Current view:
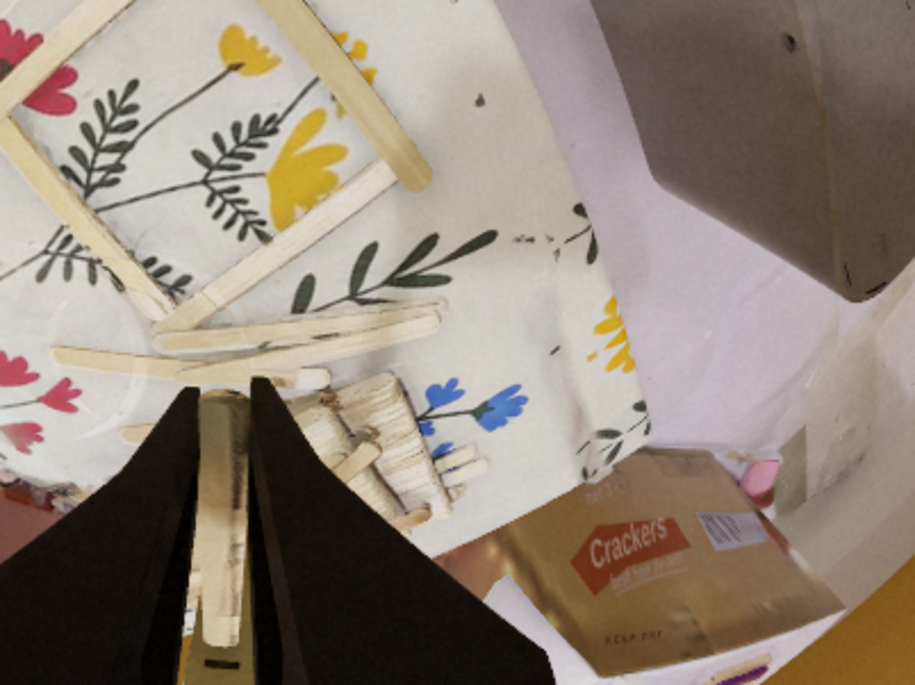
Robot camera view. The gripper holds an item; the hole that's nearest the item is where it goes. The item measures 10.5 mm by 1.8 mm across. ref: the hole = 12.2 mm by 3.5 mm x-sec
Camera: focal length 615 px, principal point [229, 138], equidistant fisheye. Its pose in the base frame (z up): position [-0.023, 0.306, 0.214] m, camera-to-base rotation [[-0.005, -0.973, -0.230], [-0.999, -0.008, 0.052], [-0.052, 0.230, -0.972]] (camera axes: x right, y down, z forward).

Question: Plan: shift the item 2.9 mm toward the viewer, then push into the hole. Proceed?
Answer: Not yet. That move goes the wrong way. Swing the item's tail end 9° away from the viewer, pivoting on its leading end. Shift the item 2.9 mm away from the viewer. Then guide it straight in.
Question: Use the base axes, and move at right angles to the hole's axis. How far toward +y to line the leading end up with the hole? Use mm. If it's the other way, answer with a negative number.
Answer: 0.2
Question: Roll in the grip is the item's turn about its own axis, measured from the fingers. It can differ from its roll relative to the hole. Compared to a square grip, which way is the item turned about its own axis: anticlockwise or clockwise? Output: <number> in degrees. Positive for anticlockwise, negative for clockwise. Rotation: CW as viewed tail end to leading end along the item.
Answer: -3
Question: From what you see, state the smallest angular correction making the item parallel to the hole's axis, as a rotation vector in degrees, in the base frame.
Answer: [0, 9, 2]
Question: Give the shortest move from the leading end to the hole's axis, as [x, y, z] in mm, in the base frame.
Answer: [0.0, 0.2, -2.9]
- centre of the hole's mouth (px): [221, 664]
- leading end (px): [221, 644]
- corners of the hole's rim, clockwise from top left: [204, 659], [240, 662], [239, 670], [202, 667]
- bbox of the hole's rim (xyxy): [202, 659, 240, 670]
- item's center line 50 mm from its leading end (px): [221, 578]
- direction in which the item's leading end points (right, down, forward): [-0.02, 0.93, 0.37]
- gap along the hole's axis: 20.8 mm
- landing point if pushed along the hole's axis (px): [221, 671]
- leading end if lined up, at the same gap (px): [220, 637]
